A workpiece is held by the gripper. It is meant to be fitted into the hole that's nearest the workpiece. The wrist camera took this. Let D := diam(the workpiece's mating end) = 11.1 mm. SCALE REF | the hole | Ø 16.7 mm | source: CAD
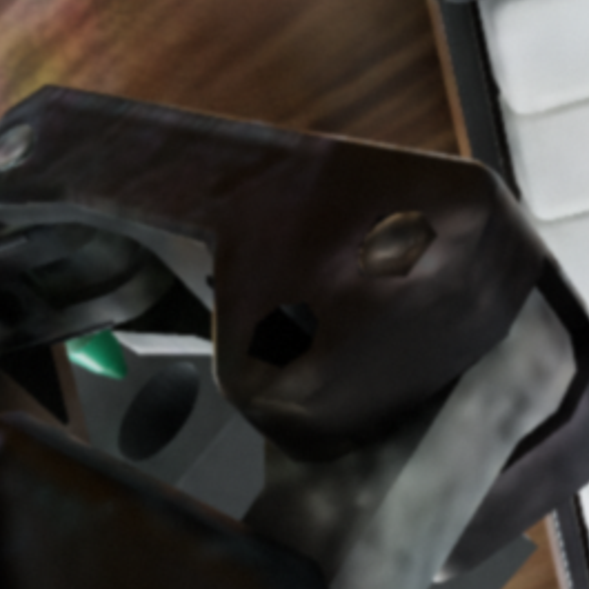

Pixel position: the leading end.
[122, 373]

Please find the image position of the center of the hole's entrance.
[158, 411]

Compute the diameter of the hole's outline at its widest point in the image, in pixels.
115 px

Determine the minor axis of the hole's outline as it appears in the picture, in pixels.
56 px

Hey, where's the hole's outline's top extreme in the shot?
[191, 364]

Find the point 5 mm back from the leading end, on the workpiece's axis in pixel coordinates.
[104, 355]

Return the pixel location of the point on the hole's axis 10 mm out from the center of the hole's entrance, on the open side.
[108, 375]

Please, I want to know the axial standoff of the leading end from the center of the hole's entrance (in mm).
3.2 mm

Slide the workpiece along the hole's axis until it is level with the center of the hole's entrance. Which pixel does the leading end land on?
[138, 385]

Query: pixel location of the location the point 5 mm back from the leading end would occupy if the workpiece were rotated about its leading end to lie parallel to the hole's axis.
[98, 356]

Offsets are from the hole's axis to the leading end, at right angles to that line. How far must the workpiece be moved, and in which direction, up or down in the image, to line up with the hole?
1.4 mm down

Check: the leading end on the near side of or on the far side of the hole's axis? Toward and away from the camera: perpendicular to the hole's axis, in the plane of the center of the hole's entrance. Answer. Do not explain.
Far side

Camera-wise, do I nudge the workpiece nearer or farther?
nearer

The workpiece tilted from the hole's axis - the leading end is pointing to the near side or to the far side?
Far side

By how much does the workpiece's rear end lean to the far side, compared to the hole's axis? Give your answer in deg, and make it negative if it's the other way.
-12

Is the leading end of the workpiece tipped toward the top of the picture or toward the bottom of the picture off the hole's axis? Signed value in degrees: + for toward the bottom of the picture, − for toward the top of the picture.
+6

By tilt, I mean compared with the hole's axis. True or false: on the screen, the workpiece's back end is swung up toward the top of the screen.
True
